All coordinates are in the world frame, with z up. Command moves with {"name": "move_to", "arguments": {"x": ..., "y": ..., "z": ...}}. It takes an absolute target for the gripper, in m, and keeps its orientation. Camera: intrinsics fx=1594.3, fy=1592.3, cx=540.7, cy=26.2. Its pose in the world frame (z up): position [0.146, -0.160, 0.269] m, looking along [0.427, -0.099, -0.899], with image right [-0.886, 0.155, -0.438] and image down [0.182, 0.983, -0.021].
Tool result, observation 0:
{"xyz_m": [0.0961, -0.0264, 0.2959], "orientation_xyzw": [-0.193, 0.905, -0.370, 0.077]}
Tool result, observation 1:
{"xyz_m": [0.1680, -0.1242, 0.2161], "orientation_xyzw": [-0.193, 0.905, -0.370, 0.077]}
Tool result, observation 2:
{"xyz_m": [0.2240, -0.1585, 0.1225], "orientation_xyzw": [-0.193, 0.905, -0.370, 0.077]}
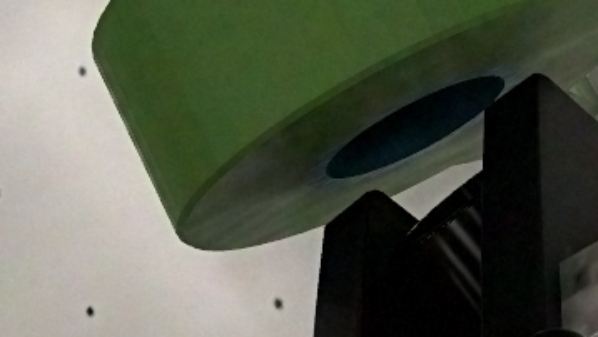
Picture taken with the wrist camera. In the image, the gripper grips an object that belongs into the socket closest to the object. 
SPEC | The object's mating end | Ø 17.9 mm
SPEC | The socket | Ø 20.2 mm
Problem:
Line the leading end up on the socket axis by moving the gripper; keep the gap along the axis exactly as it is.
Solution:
{"name": "move_to", "arguments": {"x": 0.2241, "y": -0.1585, "z": 0.1227}}
